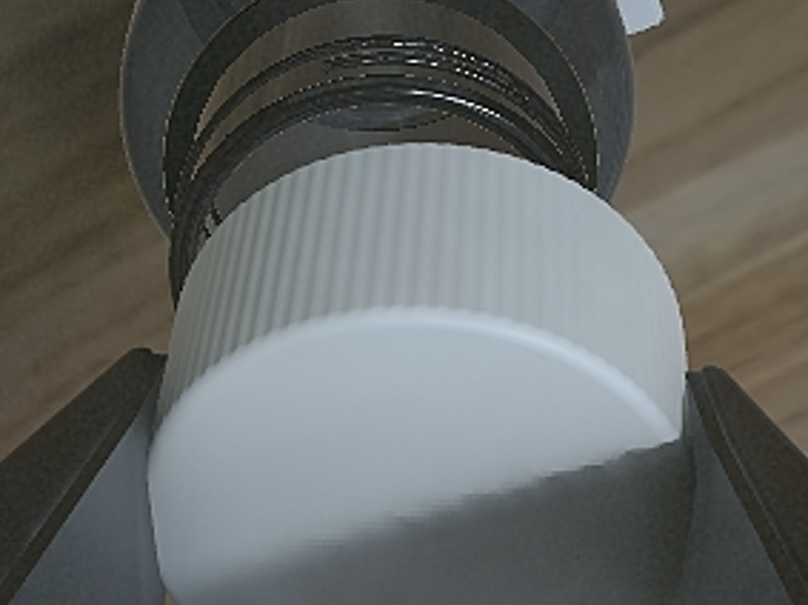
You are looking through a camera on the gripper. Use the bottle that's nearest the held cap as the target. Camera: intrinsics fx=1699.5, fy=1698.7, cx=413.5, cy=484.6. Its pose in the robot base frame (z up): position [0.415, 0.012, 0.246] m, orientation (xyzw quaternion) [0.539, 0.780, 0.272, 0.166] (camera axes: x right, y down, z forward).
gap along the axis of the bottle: 8 mm

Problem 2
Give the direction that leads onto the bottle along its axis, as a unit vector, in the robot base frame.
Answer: [0.00, 0.00, -1.00]

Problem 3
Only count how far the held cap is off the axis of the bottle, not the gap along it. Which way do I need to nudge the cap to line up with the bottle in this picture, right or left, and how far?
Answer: Left, 3 mm

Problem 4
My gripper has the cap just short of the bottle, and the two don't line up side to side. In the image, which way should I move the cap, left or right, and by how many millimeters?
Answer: Left, 3 mm
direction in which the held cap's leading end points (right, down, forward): [0.04, -0.69, 0.72]
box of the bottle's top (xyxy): [168, 81, 601, 459]
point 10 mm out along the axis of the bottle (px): [388, 355]

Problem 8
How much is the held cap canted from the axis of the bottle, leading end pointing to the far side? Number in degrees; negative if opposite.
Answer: -6

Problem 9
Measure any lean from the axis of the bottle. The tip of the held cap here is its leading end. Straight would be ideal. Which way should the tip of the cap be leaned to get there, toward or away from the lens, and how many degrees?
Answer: Away from the lens, 6°

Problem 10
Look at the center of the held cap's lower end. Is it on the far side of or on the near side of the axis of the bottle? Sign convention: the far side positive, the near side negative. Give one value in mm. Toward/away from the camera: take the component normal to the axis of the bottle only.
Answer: 2

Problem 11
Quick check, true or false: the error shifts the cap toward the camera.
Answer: False
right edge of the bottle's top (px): [603, 272]

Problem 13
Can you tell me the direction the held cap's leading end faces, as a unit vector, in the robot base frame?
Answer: [-0.13, 0.03, -0.99]
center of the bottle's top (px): [385, 285]
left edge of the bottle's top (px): [167, 297]

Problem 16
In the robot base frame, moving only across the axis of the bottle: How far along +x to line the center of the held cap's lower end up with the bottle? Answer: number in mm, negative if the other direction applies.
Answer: -1

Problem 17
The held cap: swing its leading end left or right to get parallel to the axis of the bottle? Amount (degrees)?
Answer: left, 5 deg

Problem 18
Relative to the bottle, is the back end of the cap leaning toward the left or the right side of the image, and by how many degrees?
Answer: Toward the left side, 5 degrees
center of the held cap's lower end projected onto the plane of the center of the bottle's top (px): [424, 304]
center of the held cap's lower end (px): [428, 360]
